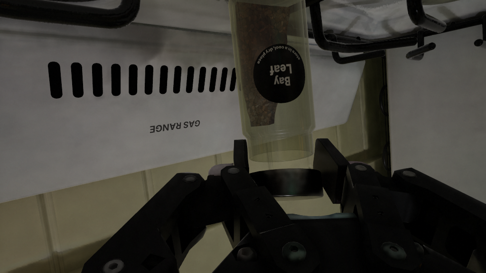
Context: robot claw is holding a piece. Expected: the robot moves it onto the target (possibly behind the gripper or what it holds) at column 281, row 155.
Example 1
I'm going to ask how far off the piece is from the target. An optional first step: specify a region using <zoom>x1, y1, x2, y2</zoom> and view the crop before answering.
<zoom>220, 110, 340, 230</zoom>
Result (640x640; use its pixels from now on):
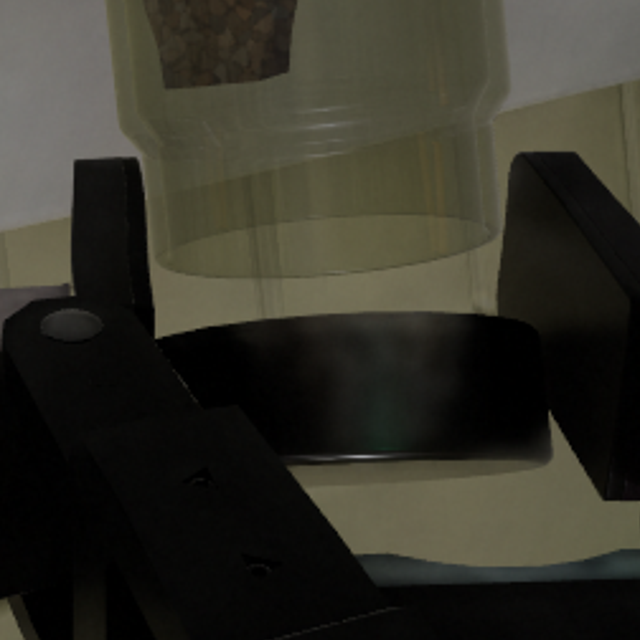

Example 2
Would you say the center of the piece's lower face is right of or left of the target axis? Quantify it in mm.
Left, 0.4 mm

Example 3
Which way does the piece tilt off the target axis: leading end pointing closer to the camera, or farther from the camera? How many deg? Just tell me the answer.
Farther, 22 degrees

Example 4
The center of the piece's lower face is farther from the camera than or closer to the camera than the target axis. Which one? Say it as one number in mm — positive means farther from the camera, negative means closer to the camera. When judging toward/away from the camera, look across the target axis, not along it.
-4.4

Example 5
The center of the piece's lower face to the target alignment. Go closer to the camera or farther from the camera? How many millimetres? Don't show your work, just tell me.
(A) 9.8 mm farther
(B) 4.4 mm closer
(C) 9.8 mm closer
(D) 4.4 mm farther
D
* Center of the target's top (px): [325, 244]
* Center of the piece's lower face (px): [330, 343]
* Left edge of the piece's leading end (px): [130, 355]
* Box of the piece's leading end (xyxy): [129, 309, 538, 370]
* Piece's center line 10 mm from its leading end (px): [337, 437]
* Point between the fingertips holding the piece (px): [314, 231]
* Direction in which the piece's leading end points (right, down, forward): [-0.04, -0.96, 0.27]
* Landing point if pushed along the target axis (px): [322, 252]
